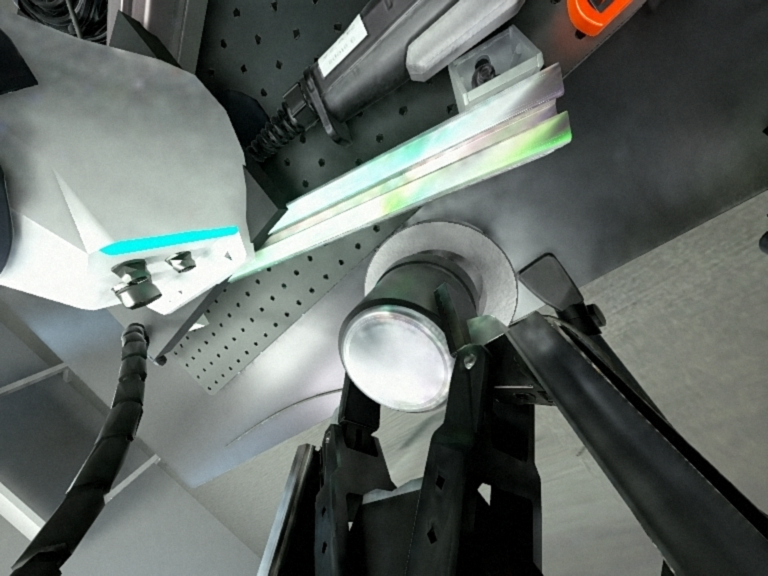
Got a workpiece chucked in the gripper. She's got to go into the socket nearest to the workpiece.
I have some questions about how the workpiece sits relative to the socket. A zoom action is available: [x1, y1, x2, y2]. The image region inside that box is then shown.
[330, 190, 510, 370]
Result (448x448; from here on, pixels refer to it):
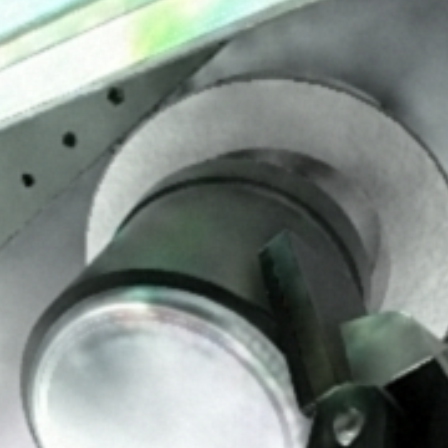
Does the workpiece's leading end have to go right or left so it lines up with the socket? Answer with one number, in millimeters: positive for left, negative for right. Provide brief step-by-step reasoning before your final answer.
Leading end at [234, 284], socket at [259, 269]
Gap along the axis ≈ 18.6 mm
Pushed straight in, it lands at [240, 262]
Its miss has a component of 19.7 px left
Scale that way ≈ 3.16 px/mm
Offset = 19.7 / 3.16 = 6.2 mm
=> -6.2
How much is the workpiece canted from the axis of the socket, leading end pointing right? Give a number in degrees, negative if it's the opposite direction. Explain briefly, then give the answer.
Leading end at [234, 284]
50 mm back along its center line: [191, 371]
If it were straight, that would be at [207, 373]
The difference has a component of 16.0 px left
At about 4.7 px/mm, that's 16.0 / 4.7 = 3.4 mm
Its rear end leans asin(3.4 / 50) = 4° that way, so its leading end points right
=> 4
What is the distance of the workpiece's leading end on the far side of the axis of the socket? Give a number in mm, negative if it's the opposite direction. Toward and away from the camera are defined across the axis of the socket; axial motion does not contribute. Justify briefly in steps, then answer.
Leading end at [234, 284], socket at [259, 269]
Gap along the axis ≈ 18.6 mm
Pushed straight in, it lands at [240, 262]
Its miss has a component of 1.9 px to the near side
Scale that way ≈ 2.89 px/mm
Offset = 1.9 / 2.89 = 0.7 mm
=> -0.7
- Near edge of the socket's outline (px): [290, 150]
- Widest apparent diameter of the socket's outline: 249 px
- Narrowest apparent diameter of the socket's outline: 227 px
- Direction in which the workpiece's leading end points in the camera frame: [0.34, -0.31, 0.89]
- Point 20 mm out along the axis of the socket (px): [254, 293]
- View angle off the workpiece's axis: 25°
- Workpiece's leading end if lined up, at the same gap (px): [254, 292]
